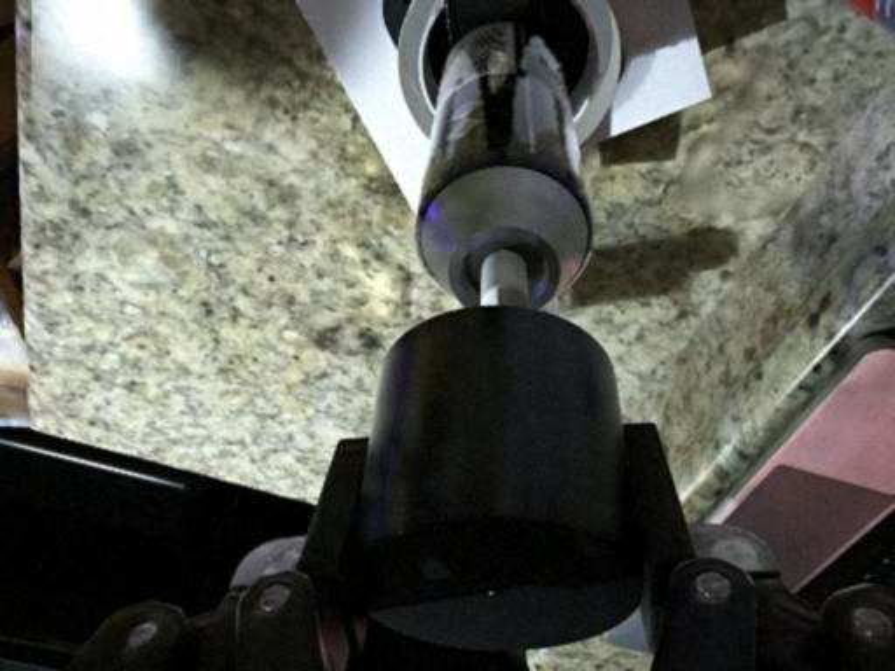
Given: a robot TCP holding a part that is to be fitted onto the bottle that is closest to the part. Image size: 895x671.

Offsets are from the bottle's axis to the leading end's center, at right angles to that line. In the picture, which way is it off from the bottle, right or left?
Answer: left

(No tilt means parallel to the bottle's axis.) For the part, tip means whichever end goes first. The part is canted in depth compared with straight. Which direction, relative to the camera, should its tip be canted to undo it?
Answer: Away from the camera

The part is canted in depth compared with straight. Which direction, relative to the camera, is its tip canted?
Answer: Toward the camera
